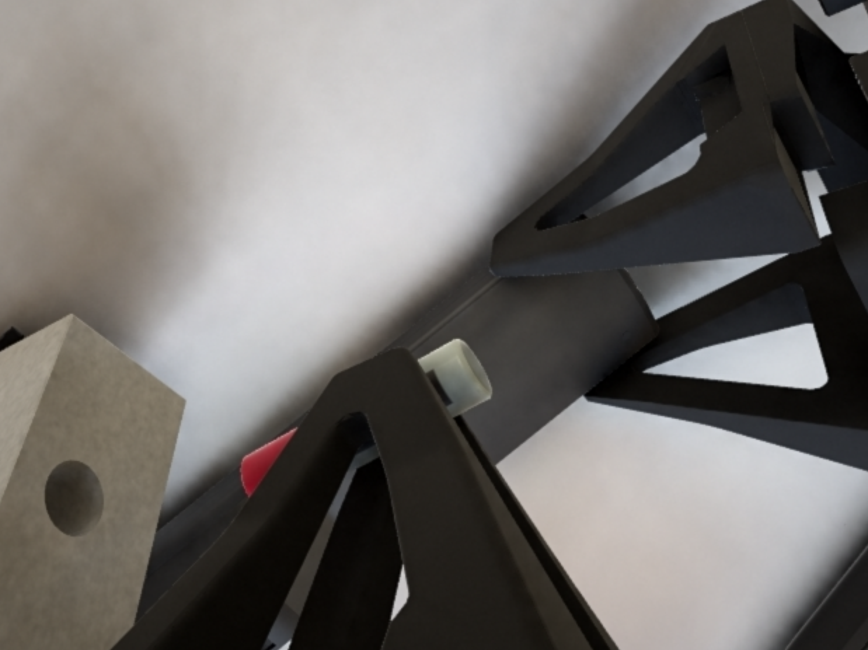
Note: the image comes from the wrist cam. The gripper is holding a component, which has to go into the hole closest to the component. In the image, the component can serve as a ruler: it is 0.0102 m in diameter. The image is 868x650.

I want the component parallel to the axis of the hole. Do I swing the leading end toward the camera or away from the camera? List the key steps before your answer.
If it were straight, the component would be seen about 52° from end-on
It's seen about 62° from end-on
Its back end leans 62 - 52 = 10° away from the camera, so its leading end points toward the camera
So: away

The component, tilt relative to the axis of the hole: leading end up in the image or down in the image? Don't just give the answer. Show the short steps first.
Leading end at (252,488)
30 mm back along its center line: (399,408)
If it were straight, that would be at (399,440)
The difference has a component of 29.9 px up in the image
At about 6.63 px/mm, that's 29.9 / 6.63 = 4.5 mm
Its back end leans asin(4.5 / 30) = 9° that way, so its leading end points down in the image
So: down

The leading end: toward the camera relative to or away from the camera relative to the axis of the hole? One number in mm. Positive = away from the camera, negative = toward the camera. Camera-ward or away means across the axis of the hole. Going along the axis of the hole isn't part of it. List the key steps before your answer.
Leading end at (252,488), hole at (75,497)
Gap along the axis ≈ 34.9 mm
Pushed straight in, it lands at (114,532)
Its miss has a component of 30.4 px away from the camera
Scale that way ≈ 4.15 px/mm
Offset = 30.4 / 4.15 = 7.3 mm
So: 7.3
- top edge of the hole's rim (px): (66,460)
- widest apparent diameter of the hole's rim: 77 px
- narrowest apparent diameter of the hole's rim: 58 px
